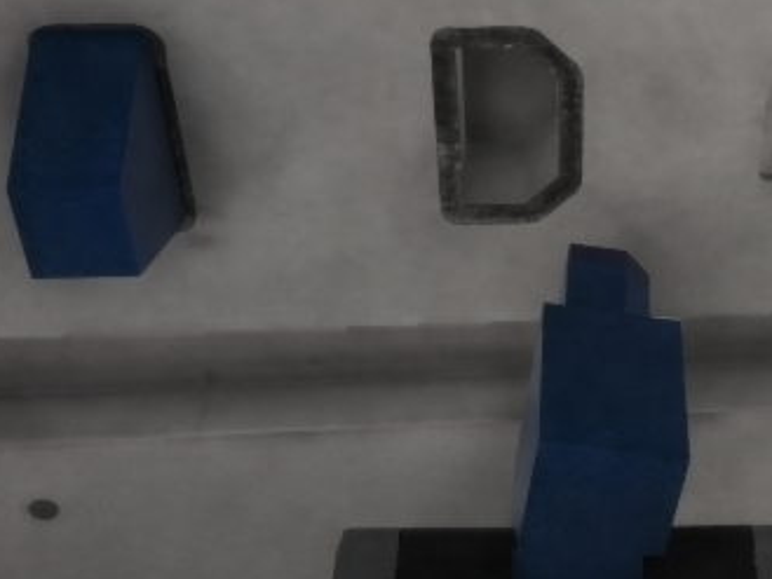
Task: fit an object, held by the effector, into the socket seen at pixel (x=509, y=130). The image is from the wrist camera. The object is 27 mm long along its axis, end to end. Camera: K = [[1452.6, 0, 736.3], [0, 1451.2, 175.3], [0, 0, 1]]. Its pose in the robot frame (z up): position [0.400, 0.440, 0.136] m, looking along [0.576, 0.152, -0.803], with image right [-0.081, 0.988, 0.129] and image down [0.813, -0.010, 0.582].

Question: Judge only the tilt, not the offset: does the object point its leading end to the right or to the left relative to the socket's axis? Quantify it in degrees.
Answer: 5° right

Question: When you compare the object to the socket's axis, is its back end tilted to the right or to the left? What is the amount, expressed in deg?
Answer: 5° left

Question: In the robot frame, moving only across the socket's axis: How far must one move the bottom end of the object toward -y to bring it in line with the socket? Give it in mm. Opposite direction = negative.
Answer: 8.3

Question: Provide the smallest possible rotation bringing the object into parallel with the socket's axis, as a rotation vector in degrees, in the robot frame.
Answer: [-5, -1, 0]

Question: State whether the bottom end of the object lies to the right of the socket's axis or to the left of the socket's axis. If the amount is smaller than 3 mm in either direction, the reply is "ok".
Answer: right

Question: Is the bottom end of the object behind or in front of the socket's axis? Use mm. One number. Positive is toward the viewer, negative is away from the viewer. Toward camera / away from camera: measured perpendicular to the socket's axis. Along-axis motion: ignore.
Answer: -13.6

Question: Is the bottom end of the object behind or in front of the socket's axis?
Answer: behind

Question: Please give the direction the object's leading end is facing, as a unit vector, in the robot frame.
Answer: [-0.01, 0.09, -1.00]

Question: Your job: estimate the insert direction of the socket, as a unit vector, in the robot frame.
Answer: [0.00, 0.00, -1.00]

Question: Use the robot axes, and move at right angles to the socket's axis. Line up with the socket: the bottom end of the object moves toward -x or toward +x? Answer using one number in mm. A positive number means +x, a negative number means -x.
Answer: -13.2
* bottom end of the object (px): (597, 317)
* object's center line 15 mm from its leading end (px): (591, 429)
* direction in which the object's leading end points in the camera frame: [-0.04, -0.59, 0.81]
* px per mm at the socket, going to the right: 10.2
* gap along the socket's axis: 13.2 mm
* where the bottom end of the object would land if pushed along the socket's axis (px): (591, 234)
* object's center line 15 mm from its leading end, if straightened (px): (606, 428)
